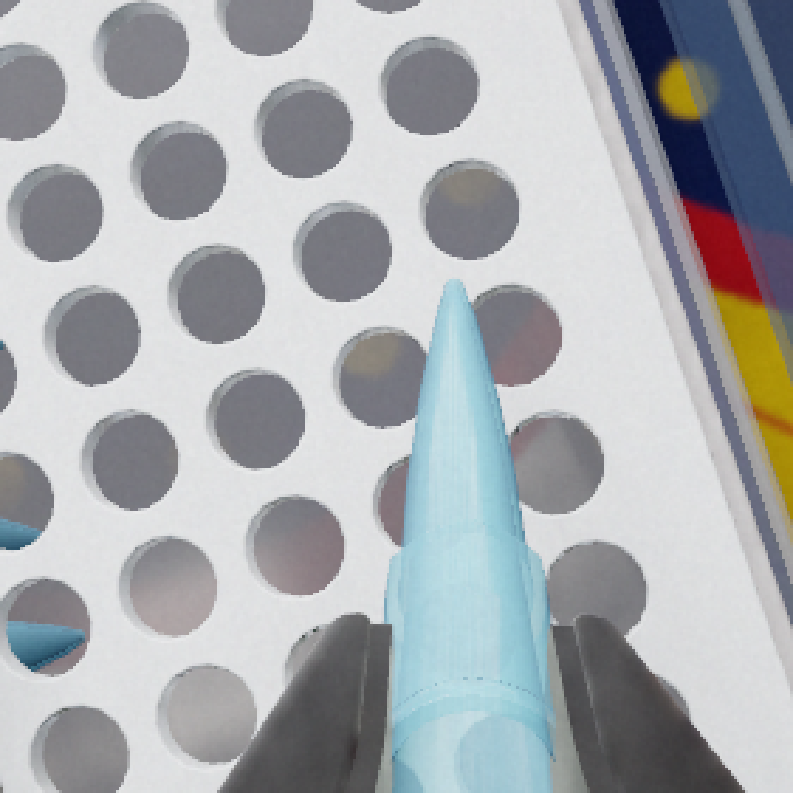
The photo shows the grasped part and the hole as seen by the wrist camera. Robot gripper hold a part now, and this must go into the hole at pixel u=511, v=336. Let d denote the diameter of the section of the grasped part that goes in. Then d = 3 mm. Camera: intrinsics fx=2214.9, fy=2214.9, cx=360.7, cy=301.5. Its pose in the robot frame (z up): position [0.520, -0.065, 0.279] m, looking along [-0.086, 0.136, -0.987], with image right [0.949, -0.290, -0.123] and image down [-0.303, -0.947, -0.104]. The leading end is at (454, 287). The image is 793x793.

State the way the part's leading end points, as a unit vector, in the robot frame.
[0.04, 0.42, -0.90]

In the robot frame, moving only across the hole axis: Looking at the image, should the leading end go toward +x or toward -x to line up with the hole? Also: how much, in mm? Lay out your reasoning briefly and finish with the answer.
Move to the right ≈ 3.9 mm, along [0.96, -0.29, 0.00]
Move toward the bottom of the picture ≈ 3.1 mm, along [-0.29, -0.96, 0.00]
x: 3.9 × 0.96 + 3.1 × -0.29 = 2.8 mm
So: 2.8 mm +x

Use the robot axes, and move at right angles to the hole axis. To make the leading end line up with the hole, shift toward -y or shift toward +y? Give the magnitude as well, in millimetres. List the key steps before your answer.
Move to the right ≈ 3.9 mm, along [0.96, -0.29, 0.00]
Move toward the bottom of the picture ≈ 3.1 mm, along [-0.29, -0.96, 0.00]
y: 3.9 × -0.29 + 3.1 × -0.96 = -4.1 mm
So: 4.1 mm -y

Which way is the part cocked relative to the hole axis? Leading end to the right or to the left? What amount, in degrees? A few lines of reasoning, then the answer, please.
Leading end at (454, 287)
50 mm back along its center line: (465, 578)
If it were straight, that would be at (377, 183)
The difference has a component of 78.1 px to the right
At about 18.65 px/mm, that's 78.1 / 18.65 = 4.2 mm
Its tail end leans asin(4.2 / 50) = 5° that way, so its leading end points to the left
So: 5° left

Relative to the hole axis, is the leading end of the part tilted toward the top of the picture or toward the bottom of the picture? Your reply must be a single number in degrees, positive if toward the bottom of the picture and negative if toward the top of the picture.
-25

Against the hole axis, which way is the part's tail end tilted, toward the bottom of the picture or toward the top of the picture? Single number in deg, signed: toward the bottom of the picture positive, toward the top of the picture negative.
25

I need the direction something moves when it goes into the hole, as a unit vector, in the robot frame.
[0.00, 0.00, -1.00]

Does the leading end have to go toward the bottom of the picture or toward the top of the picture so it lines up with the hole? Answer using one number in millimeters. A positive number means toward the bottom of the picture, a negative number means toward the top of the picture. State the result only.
3.1

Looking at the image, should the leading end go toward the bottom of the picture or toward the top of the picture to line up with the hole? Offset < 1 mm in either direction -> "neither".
Down

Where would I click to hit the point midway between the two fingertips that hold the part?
(459, 672)

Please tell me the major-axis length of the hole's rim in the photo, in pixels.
101

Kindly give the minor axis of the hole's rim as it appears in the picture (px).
99

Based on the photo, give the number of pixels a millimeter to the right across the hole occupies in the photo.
12.8

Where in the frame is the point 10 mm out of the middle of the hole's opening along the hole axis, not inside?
(503, 324)

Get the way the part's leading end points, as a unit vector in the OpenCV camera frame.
[0.03, -0.32, 0.95]

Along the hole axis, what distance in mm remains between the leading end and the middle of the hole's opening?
Can't tell exactly from nearly end-on: roughly 0 to 15 mm. A look from the side would help.

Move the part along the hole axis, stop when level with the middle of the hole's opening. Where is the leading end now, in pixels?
(461, 297)
